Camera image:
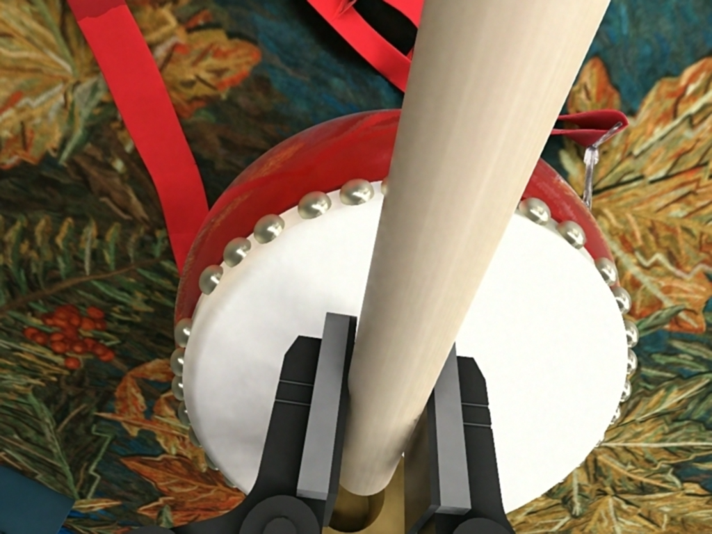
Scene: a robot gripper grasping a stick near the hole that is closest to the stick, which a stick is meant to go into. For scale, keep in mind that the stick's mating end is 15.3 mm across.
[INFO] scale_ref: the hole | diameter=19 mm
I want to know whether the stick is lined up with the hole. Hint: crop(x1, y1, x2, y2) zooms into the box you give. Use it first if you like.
crop(260, 284, 510, 534)
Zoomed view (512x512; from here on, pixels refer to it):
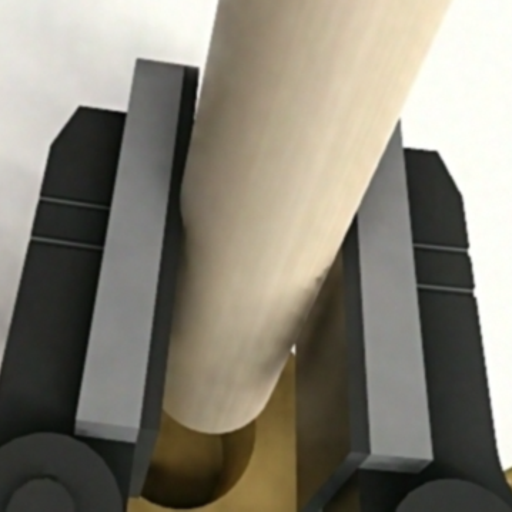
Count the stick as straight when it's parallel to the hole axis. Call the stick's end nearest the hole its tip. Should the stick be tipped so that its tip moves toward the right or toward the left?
Its tip should move toward the left.
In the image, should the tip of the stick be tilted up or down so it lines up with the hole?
up
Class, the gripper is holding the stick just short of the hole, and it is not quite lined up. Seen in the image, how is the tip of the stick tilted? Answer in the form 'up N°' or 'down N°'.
down 7.9°
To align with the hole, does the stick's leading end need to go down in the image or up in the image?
Down
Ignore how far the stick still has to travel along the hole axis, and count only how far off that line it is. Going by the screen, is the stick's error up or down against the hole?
The error is up on the screen.
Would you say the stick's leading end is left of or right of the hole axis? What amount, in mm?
Right, 2.0 mm
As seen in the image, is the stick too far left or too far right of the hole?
Too far right
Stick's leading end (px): (209, 372)
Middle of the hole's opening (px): (180, 420)
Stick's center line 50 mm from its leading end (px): (292, 116)
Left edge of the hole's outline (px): (102, 416)
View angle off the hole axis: 17.5°
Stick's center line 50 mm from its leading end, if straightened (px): (354, 195)
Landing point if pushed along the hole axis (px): (196, 388)
